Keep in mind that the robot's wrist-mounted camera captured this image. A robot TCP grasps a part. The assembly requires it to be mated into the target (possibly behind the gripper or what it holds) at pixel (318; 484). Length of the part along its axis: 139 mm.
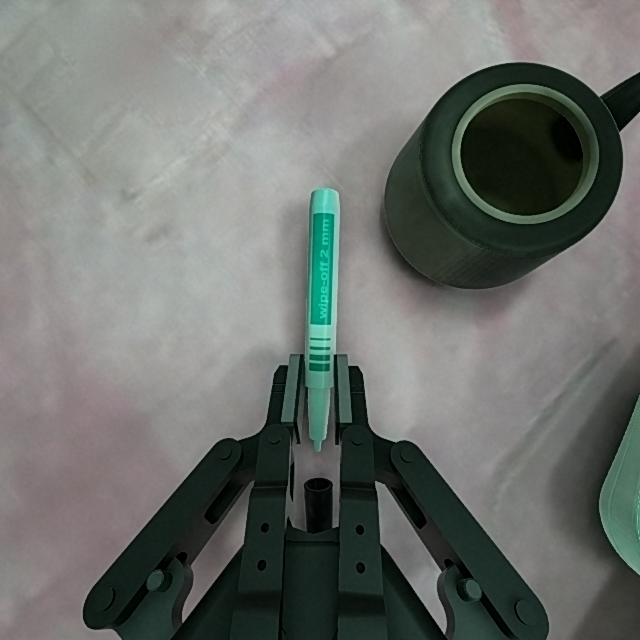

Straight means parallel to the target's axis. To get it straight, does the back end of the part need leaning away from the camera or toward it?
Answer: Away from the camera
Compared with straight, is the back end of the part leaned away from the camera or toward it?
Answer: Toward the camera
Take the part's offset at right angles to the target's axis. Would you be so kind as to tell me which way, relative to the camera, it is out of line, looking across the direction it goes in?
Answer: Toward the camera
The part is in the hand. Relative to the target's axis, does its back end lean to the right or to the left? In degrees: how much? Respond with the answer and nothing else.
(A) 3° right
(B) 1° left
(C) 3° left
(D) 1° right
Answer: A
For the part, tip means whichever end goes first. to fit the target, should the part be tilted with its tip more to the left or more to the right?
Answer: right
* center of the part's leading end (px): [317, 451]
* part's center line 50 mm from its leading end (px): [320, 360]
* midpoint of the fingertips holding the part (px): [319, 376]
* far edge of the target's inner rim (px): [318, 479]
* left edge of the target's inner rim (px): [307, 484]
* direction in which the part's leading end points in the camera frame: [-0.03, 1.00, 0.05]
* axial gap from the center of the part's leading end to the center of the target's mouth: 18.3 mm
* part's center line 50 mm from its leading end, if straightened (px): [315, 359]
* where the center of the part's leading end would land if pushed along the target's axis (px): [318, 485]
